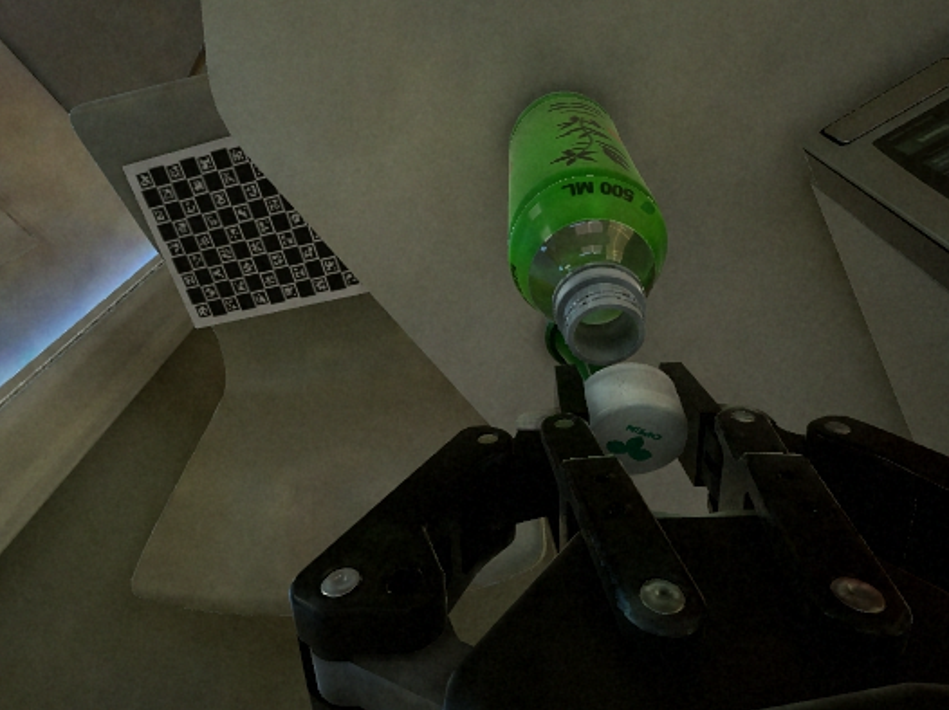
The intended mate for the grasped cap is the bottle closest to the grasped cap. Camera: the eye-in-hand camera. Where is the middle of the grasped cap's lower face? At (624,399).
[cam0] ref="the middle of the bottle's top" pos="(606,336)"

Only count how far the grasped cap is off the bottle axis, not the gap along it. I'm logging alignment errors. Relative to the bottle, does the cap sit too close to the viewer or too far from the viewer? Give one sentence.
It sits too far from the viewer.

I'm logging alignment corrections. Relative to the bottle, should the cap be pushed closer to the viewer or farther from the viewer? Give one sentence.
It should be pushed closer to the viewer.

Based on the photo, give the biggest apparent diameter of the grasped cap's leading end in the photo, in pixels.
101 px

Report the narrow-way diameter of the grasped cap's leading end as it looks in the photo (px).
72 px

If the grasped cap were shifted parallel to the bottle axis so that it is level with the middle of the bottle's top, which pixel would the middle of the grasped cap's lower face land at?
(614,355)

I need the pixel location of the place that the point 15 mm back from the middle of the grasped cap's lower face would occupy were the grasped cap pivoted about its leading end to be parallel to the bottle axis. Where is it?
(633,436)
